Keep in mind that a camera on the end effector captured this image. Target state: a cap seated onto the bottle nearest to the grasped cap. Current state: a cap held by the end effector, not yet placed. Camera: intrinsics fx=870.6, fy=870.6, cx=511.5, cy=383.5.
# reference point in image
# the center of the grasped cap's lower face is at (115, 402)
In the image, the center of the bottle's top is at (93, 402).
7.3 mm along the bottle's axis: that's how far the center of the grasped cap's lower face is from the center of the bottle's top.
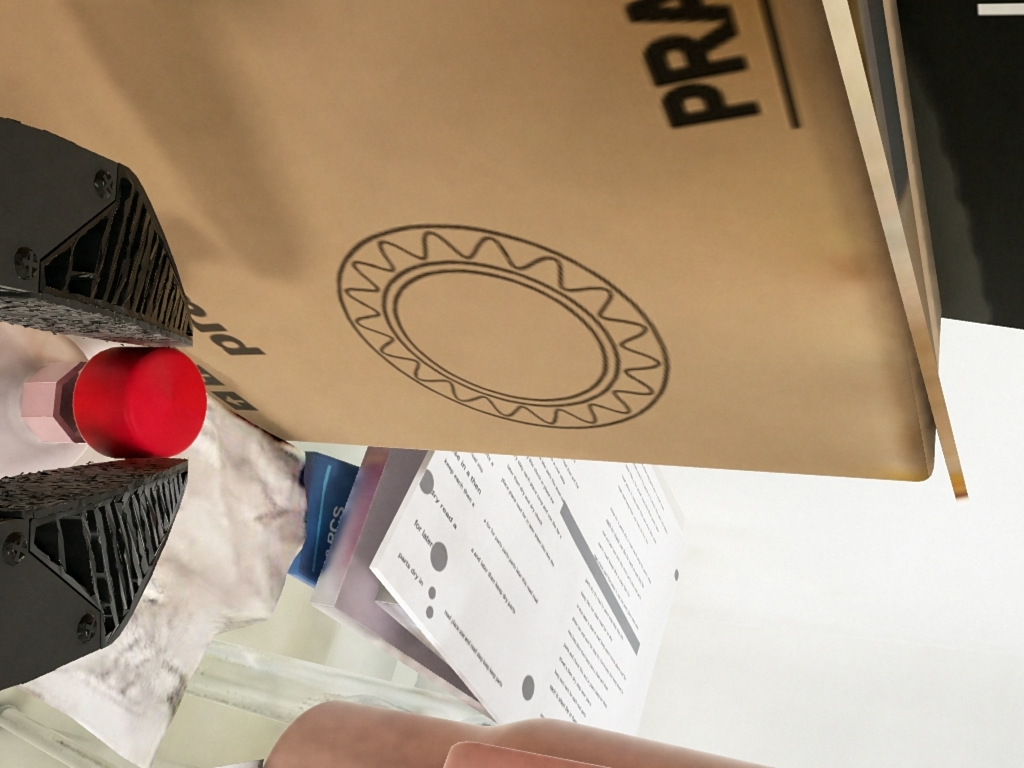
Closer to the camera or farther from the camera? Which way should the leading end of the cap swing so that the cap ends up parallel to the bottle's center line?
Farther
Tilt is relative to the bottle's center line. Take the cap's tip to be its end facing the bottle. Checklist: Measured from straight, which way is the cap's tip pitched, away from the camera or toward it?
The tip is pitched 9° toward the camera.
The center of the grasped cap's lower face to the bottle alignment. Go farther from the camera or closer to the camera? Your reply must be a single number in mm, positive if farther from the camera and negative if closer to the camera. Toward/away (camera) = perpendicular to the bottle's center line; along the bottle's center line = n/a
-0.3
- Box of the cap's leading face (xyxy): [68, 347, 157, 458]
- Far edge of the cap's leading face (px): (157, 403)
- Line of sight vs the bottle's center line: 34°
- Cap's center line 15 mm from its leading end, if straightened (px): (161, 402)
